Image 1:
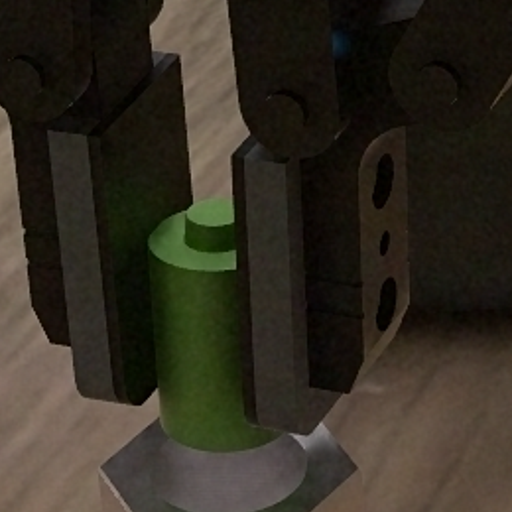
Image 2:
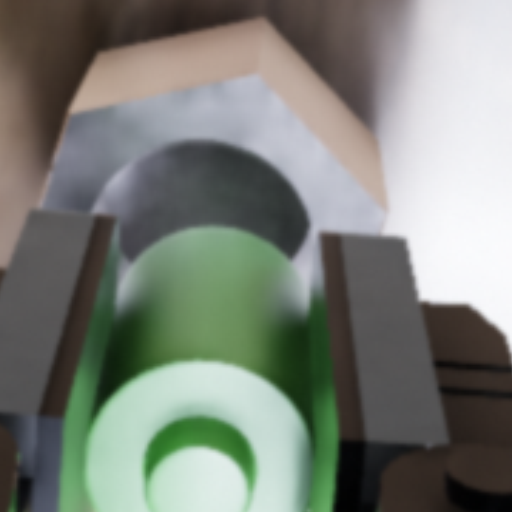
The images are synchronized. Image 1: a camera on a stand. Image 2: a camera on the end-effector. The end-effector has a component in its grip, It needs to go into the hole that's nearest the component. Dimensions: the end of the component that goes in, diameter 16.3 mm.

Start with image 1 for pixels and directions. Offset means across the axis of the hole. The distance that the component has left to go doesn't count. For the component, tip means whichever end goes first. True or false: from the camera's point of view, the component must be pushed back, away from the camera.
False

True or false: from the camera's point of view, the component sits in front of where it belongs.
False

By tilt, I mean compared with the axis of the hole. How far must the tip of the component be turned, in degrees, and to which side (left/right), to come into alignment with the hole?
1.9 degrees, right

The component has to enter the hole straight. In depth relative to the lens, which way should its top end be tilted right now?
Toward the lens

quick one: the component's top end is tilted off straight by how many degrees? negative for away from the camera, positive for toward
-5.5°
